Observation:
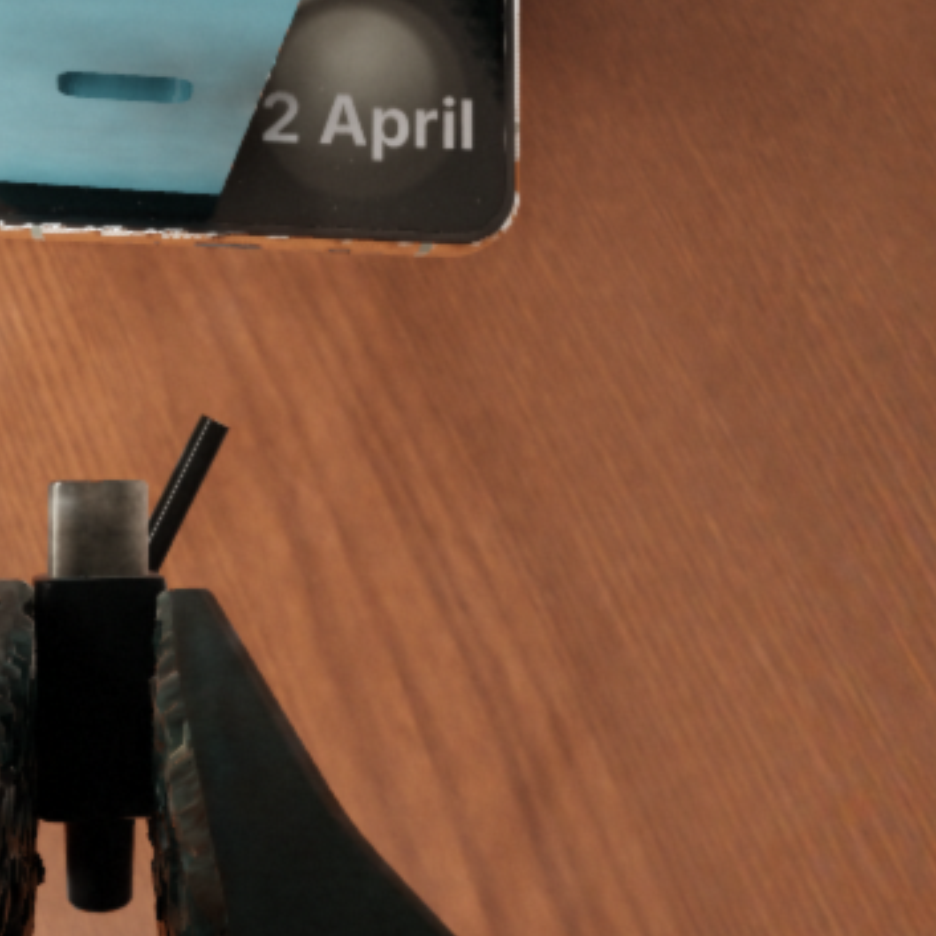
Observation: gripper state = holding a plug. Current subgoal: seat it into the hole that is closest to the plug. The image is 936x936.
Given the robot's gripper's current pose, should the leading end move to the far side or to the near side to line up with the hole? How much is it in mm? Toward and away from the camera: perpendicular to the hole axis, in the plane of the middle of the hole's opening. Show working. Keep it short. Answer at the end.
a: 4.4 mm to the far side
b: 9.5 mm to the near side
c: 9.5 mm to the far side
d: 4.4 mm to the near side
Leading end at x=97, y=480, hole at x=124, y=87
Gap along the axis ≈ 35.3 mm
Pushed straight in, it lands at x=124, y=72
Its miss has a component of 15.3 px to the near side
Scale that way ≈ 3.51 px/mm
Offset = 15.3 / 3.51 = 4.4 mm
Final answer: a
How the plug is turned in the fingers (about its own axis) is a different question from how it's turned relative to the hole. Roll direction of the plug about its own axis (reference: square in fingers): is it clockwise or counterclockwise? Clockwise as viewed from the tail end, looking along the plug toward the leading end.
Clockwise
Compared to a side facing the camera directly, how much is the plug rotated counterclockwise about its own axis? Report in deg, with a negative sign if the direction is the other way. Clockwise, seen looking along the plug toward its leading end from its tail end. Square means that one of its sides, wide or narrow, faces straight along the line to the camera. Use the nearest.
-8
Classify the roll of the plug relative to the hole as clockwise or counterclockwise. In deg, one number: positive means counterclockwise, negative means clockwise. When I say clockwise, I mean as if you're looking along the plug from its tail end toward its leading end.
-9
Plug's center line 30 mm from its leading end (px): x=99, y=880
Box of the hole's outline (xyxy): [56, 71, 193, 102]
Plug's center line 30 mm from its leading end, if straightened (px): x=71, y=882
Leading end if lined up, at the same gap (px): x=99, y=480
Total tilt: 4 degrees
